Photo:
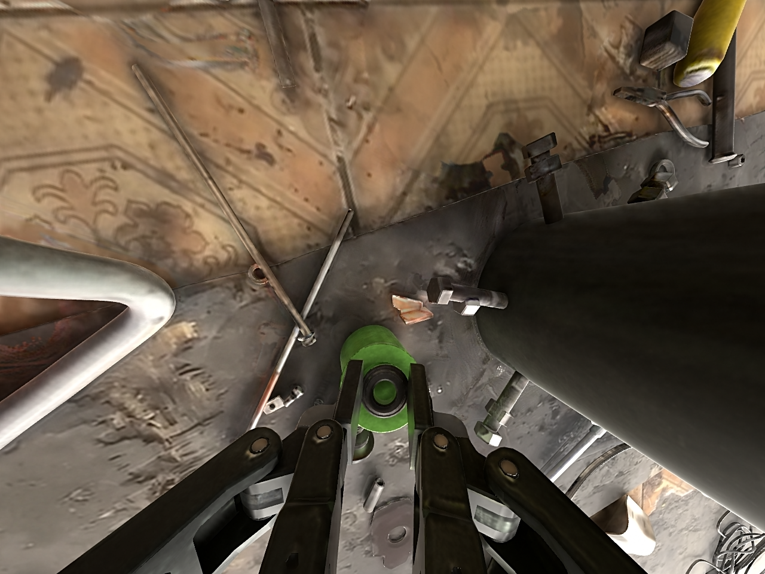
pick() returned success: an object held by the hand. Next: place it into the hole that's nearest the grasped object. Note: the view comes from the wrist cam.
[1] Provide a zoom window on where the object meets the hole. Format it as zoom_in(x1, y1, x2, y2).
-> zoom_in(330, 330, 430, 430)
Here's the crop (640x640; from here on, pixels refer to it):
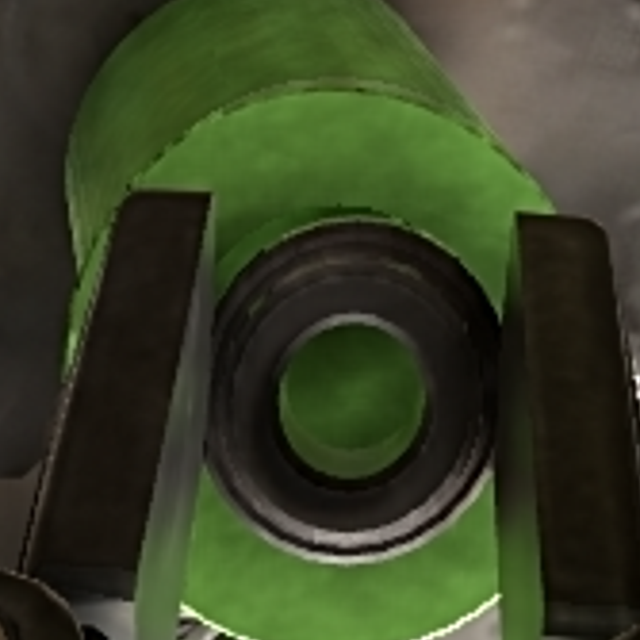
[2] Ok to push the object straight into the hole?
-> Not yet. Tilt the object's tail end 3° down in the image, pivoting on its leading end. Move the object 1.7 mm left. Then slide it straight in.
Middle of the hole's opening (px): (332, 364)
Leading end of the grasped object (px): (352, 375)
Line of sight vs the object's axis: 10°
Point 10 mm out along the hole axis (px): (329, 395)
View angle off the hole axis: 13°
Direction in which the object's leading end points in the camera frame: [0.02, 0.23, 0.97]
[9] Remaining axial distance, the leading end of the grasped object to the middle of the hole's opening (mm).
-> Unclear when looking along the axis: roughly 0 to 12 mm. A look from the side would settle it.
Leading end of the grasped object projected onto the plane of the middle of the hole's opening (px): (352, 364)
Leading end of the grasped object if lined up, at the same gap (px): (331, 375)
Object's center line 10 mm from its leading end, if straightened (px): (351, 408)
